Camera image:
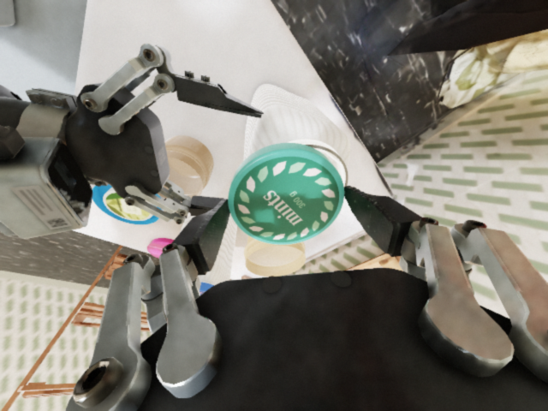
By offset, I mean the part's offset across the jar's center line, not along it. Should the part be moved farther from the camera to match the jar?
Yes
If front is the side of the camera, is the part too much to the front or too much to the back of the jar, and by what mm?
Too much to the front, 11.0 mm.
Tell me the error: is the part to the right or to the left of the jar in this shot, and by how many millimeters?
To the left, 15.2 millimeters
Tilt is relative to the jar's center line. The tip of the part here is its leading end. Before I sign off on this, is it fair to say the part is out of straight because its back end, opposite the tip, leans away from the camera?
No
